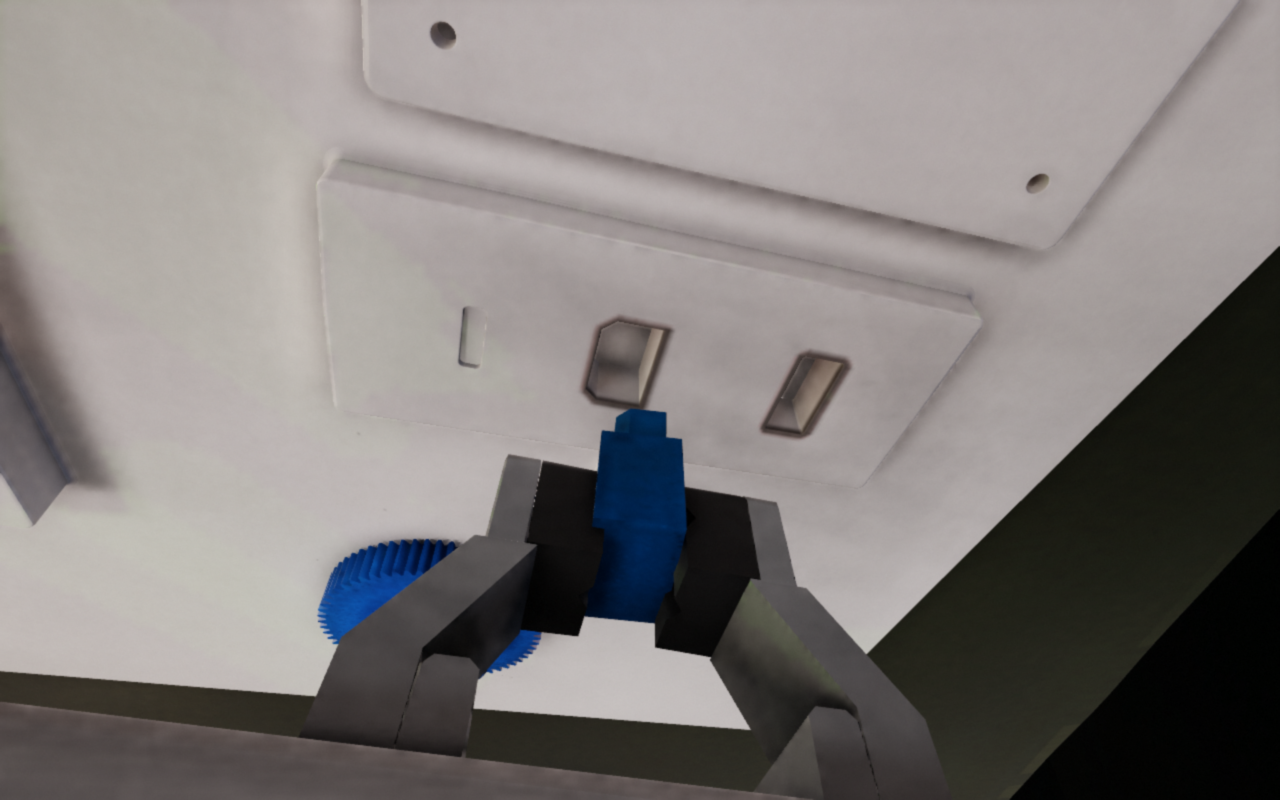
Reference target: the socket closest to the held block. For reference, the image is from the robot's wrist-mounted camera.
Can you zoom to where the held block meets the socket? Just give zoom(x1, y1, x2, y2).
zoom(410, 240, 810, 640)
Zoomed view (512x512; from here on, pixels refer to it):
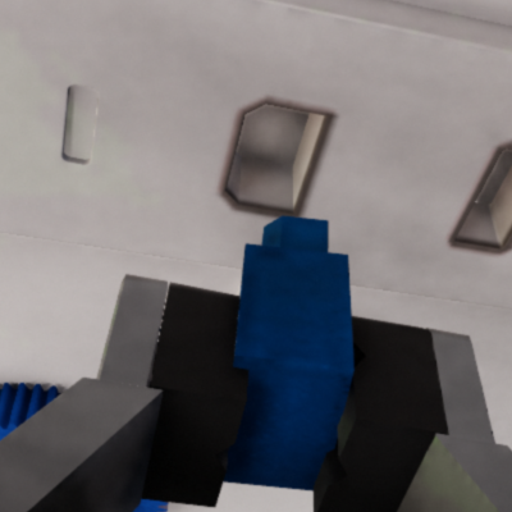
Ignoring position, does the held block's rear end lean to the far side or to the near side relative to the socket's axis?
Near side
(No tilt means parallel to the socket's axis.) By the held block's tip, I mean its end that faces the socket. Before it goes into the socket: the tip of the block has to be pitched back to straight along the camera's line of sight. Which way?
Toward the lens
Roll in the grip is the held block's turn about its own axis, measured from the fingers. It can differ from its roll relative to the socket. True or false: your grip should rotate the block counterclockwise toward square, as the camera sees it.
False
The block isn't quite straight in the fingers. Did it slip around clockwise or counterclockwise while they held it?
It slipped around counterclockwise, 5 degrees.
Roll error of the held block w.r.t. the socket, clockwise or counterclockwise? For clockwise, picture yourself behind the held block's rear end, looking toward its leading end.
Counterclockwise
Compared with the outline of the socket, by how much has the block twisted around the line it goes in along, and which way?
Anticlockwise, 6°.
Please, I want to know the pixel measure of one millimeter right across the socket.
6.7
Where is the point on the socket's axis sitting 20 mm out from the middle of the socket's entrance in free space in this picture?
(273, 259)
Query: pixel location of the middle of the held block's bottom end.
(288, 266)
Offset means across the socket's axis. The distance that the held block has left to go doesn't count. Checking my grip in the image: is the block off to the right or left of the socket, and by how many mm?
Right, 2.0 mm
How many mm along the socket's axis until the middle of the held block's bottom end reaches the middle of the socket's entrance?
21.8 mm
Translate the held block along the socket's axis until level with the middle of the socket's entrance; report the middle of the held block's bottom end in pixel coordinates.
(286, 158)
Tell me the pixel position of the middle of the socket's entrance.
(272, 161)
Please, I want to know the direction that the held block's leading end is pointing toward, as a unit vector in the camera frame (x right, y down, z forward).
[0.02, -0.60, 0.80]
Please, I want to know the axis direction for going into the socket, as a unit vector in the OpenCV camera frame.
[-0.02, -0.69, 0.73]
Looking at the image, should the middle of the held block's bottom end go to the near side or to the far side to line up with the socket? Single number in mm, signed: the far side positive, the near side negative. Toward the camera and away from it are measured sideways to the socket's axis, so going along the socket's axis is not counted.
0.6
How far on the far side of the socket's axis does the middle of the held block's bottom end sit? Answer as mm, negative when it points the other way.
-0.6
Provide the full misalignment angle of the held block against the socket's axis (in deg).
7°
